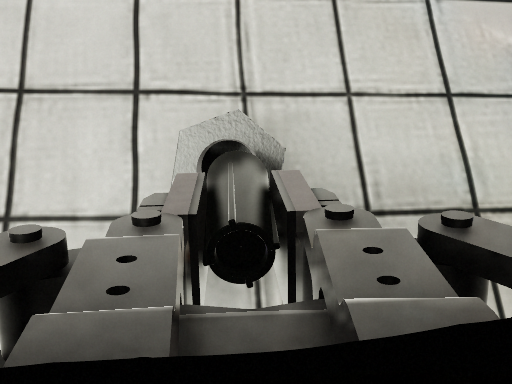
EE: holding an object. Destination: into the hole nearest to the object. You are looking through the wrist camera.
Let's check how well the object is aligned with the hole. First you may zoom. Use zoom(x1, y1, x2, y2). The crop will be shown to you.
zoom(110, 100, 320, 310)
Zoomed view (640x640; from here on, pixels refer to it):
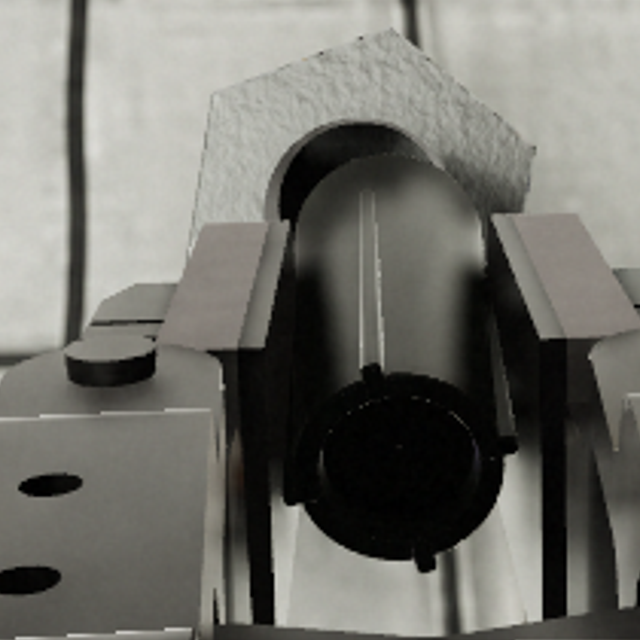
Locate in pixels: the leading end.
(388, 241)
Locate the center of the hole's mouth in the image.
(359, 213)
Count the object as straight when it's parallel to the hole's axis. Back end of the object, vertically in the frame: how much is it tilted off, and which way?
18°, down
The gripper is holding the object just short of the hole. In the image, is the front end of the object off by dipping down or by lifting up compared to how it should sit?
up
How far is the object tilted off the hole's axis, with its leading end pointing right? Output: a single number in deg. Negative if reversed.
-1
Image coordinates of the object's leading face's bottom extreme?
(388, 327)
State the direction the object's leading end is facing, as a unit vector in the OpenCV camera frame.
[-0.05, -0.37, 0.93]
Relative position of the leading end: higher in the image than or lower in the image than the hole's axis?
lower
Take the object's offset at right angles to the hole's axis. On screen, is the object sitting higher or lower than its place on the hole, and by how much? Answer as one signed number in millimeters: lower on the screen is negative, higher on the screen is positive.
-2.3 mm
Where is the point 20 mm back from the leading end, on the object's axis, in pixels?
(392, 336)
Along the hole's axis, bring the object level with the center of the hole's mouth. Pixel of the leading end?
(388, 239)
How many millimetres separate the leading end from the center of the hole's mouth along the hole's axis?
Unclear from nearly end-on: probably 0 to 7 mm. A look from the side would settle it.
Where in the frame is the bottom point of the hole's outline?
(359, 309)
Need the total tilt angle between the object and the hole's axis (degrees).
18
